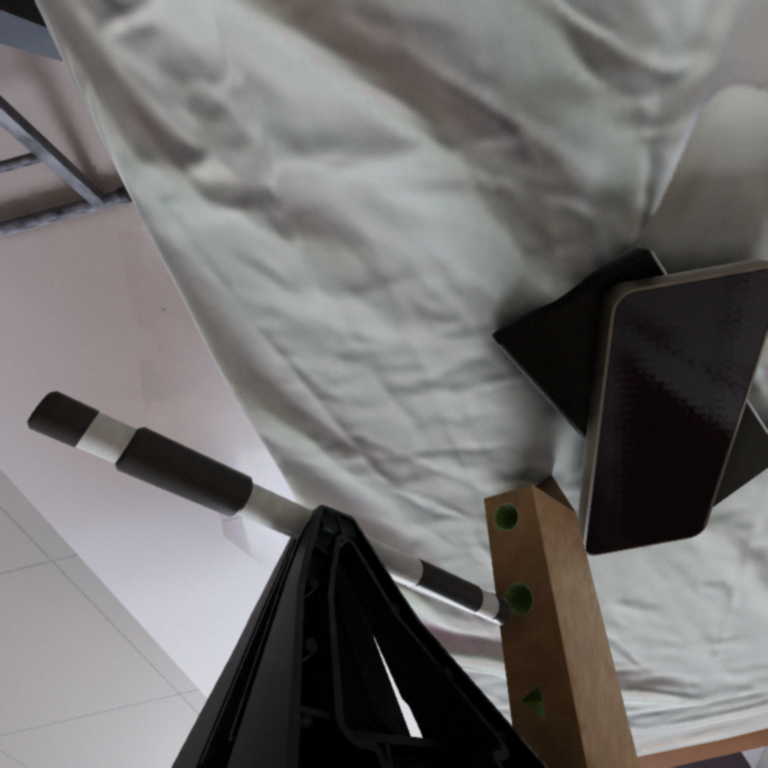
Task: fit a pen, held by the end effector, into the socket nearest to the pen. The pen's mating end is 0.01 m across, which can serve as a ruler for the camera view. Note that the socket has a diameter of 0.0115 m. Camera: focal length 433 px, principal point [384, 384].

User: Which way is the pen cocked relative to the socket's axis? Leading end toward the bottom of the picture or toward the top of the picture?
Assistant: down
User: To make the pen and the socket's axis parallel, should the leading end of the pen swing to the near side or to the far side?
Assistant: far side
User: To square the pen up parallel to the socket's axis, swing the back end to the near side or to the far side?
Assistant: near side
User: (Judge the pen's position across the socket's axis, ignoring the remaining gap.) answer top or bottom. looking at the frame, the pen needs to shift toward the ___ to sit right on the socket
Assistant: top
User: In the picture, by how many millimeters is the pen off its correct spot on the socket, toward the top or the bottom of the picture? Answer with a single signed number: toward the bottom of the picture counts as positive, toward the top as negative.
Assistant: +6.3 mm
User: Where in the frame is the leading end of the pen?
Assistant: [501, 611]
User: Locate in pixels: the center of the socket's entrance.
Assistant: [518, 598]
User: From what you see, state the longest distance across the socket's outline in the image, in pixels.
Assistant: 31
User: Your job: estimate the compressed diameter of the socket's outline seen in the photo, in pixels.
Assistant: 26
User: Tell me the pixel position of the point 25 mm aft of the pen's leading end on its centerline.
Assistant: [457, 592]
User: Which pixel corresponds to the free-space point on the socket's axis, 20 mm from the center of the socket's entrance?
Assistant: [492, 590]
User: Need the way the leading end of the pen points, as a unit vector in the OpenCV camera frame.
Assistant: [0.75, 0.51, 0.43]
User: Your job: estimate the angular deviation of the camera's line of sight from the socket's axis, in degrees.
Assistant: 28
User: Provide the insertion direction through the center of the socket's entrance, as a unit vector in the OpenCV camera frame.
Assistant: [0.68, 0.44, 0.59]
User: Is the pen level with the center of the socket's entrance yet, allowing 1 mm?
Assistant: no
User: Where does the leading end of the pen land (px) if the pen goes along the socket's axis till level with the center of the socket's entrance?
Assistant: [516, 615]
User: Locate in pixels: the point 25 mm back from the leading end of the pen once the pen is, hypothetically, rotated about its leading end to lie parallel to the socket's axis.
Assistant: [464, 602]
